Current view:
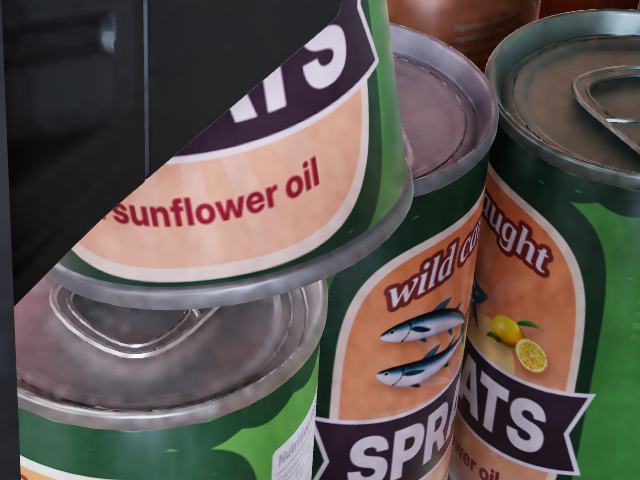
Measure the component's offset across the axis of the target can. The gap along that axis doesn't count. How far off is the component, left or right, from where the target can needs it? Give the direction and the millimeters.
11.9 mm right

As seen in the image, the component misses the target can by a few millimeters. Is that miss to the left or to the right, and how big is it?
To the right, 11.9 mm

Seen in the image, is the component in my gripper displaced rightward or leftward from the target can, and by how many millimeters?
Rightward, 11.9 mm

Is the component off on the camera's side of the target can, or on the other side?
the other side

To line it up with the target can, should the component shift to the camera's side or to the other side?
the camera's side

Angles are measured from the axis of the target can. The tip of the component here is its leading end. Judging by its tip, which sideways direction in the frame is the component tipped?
Right

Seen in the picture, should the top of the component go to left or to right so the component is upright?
right

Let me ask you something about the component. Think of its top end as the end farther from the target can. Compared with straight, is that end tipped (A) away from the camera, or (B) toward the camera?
A

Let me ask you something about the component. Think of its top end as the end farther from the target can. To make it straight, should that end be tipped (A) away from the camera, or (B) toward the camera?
B
